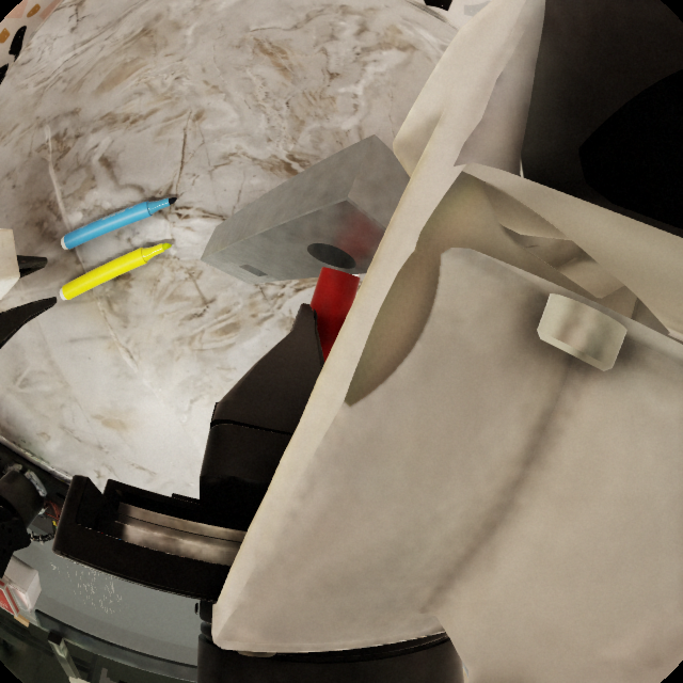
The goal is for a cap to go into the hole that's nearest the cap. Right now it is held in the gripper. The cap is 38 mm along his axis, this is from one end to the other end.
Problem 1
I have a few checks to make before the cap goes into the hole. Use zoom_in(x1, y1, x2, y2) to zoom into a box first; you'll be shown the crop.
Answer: zoom_in(270, 190, 430, 350)
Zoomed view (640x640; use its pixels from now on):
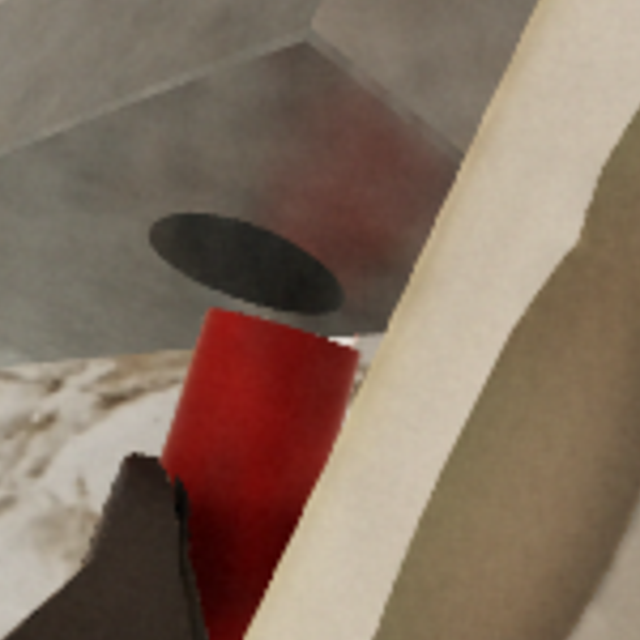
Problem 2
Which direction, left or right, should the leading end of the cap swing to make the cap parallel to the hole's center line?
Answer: right
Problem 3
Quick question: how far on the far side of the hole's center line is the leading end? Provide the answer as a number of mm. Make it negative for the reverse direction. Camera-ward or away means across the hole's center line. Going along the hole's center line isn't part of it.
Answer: -4.5
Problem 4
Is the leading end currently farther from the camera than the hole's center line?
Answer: no
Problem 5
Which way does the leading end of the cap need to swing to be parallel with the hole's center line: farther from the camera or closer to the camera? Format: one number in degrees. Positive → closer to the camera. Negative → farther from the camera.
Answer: -15
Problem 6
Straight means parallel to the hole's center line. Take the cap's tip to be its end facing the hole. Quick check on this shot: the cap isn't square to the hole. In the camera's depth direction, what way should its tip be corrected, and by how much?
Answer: Away from the camera, 15°
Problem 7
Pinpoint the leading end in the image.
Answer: [284, 329]
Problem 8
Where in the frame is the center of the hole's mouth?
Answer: [245, 265]
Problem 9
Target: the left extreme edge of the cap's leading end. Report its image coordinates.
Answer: [207, 307]
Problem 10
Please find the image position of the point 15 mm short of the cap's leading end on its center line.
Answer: [241, 478]
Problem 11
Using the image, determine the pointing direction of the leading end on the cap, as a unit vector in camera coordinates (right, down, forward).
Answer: [0.28, -0.95, -0.14]
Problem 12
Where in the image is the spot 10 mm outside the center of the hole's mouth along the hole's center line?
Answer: [211, 353]
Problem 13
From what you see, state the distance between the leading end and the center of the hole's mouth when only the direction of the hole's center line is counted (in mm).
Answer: 6.6
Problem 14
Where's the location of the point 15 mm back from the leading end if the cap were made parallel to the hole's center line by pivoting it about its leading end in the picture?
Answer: [232, 472]
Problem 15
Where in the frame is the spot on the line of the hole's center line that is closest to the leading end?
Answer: [223, 322]
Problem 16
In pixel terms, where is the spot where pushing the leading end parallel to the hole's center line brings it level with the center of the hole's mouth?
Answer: [306, 270]
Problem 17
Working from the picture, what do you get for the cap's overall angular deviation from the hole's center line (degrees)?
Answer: 16
